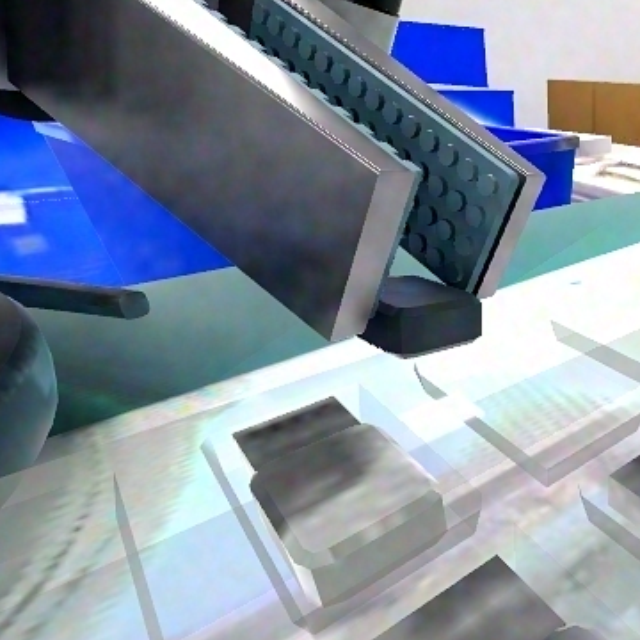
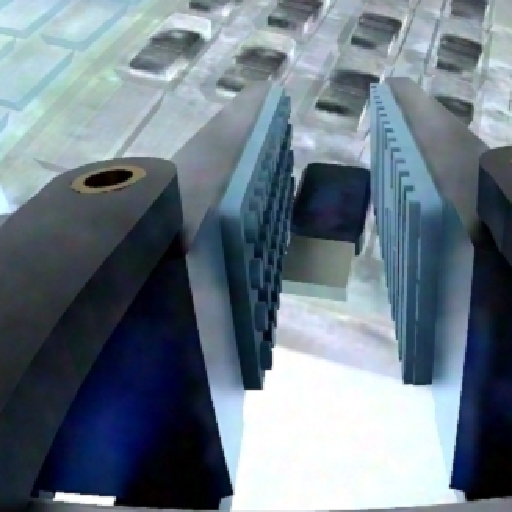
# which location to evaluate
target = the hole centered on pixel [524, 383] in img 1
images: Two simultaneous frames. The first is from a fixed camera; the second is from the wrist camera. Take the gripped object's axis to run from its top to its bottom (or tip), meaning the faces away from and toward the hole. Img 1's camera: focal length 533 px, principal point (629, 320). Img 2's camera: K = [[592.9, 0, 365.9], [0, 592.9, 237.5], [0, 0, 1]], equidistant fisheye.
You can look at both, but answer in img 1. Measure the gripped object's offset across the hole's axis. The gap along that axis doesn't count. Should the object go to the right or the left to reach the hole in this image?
The right

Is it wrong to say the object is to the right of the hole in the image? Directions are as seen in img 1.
Yes

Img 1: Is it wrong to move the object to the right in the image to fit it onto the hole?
No

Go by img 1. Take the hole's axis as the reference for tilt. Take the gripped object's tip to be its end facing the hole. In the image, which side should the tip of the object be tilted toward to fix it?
Right

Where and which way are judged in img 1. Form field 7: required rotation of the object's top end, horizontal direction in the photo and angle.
Left, 5°

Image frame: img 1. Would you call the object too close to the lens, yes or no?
No

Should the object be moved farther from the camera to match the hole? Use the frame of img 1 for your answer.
No

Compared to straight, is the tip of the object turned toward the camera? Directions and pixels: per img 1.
Yes

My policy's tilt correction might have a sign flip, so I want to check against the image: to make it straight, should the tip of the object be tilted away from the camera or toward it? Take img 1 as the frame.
The tip should be tilted away from the camera.

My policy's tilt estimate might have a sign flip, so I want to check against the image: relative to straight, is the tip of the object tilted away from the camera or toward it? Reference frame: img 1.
The tip is tilted toward the camera.
